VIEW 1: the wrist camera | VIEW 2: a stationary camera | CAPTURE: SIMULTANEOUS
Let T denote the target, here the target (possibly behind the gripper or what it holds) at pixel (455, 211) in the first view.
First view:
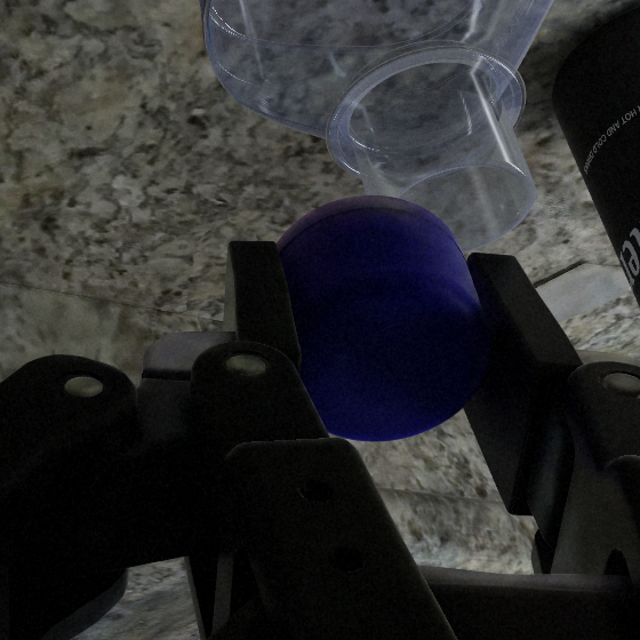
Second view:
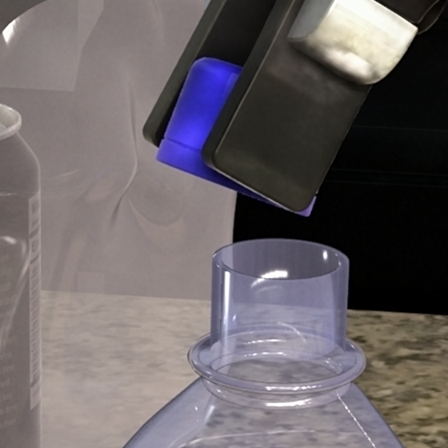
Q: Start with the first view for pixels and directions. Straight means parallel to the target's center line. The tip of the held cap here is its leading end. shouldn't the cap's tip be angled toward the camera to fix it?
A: yes
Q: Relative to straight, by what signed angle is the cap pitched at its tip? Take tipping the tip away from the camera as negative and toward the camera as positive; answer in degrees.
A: -24.6°
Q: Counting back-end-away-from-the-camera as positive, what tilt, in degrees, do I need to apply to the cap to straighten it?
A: 24.6 degrees
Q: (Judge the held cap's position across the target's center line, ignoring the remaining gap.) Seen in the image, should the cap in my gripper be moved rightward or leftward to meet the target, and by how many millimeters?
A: Rightward, 16.5 mm
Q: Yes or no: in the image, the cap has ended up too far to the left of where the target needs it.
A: Yes
